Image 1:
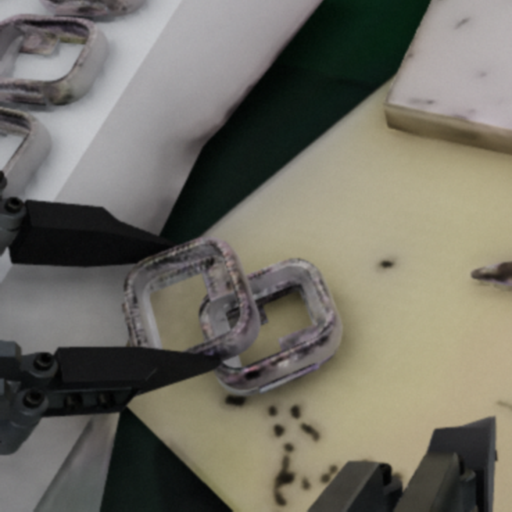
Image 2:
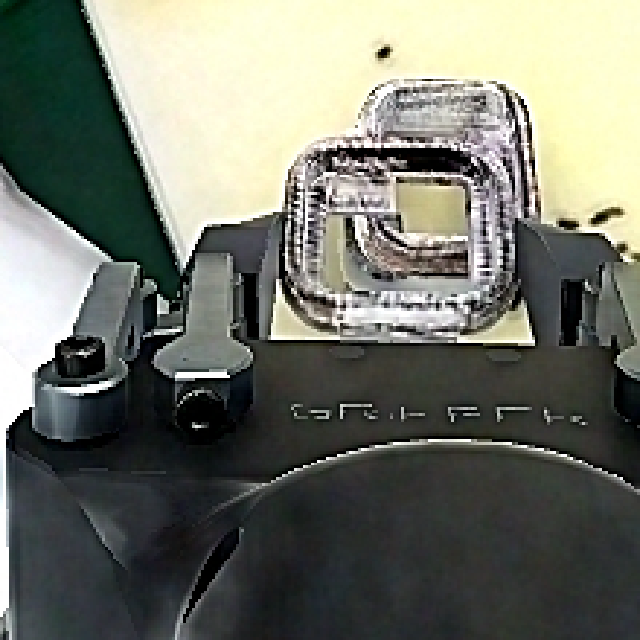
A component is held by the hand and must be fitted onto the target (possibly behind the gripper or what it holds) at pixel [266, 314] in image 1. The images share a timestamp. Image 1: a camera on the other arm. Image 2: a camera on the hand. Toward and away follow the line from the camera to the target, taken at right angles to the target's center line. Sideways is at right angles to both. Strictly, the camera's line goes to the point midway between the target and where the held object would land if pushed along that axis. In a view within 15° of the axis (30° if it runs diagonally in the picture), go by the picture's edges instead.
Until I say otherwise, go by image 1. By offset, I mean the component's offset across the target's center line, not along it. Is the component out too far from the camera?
Yes

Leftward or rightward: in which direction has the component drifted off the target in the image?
Leftward

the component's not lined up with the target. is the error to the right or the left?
to the left

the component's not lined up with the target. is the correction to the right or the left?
to the right
